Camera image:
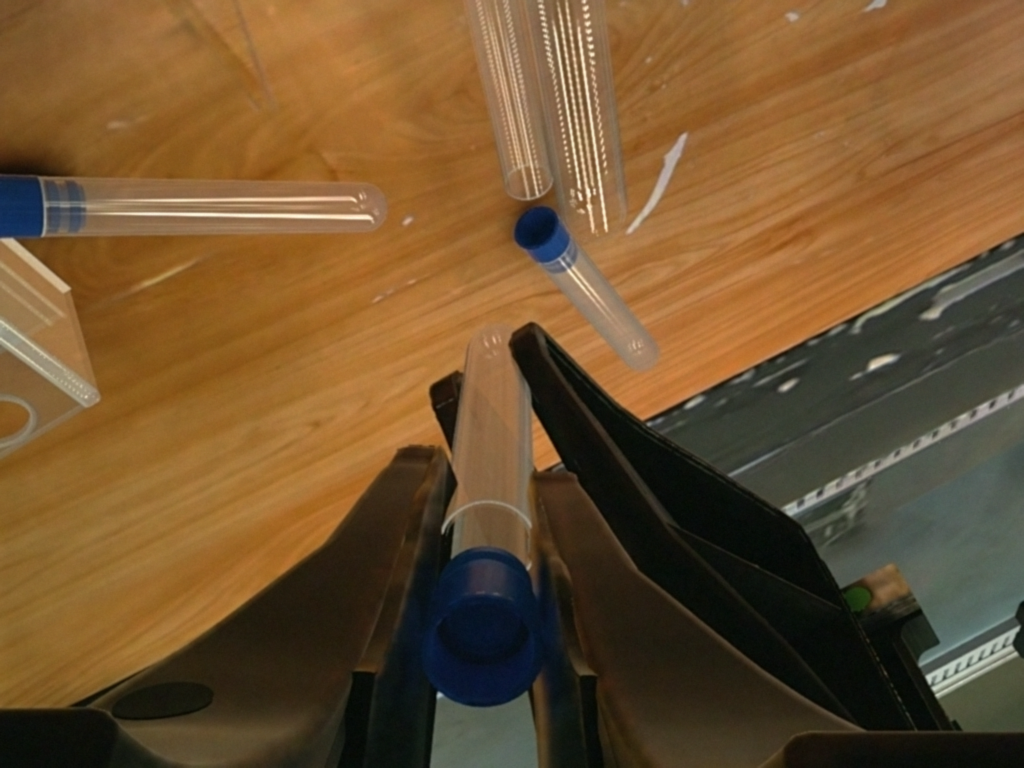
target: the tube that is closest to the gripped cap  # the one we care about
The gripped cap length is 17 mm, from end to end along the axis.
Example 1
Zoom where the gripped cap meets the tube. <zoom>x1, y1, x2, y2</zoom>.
<zoom>350, 470, 630, 750</zoom>
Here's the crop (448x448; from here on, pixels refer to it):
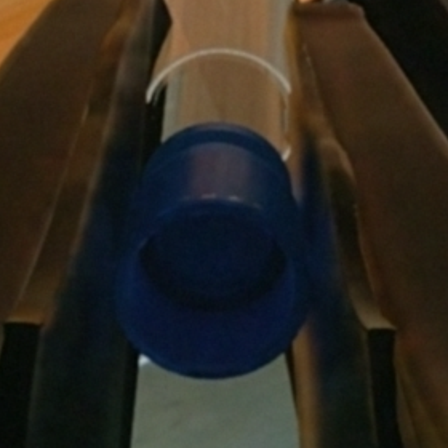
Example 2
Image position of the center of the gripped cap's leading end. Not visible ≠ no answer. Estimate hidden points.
[217, 183]
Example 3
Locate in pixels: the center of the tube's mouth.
[220, 119]
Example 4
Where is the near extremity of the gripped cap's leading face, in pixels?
[220, 113]
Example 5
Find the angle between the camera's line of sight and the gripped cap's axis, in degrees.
24
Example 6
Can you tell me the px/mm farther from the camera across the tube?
11.6
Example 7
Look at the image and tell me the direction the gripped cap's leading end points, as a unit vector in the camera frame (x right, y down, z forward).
[0.00, -0.25, 0.97]
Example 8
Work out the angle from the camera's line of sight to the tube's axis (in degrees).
29
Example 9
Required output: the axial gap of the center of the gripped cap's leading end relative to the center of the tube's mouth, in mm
6.7
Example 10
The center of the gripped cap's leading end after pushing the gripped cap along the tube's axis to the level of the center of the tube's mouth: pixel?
[219, 138]
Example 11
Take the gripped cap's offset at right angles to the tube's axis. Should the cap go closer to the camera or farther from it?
Closer
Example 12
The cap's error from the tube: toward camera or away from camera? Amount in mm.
Away from camera, 1.6 mm.
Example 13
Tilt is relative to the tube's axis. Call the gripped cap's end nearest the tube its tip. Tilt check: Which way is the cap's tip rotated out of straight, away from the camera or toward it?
The tip is rotated 6° away from the camera.
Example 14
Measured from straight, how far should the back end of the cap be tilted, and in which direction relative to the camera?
6°, away from the camera
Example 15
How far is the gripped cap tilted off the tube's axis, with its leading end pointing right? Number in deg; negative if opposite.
0
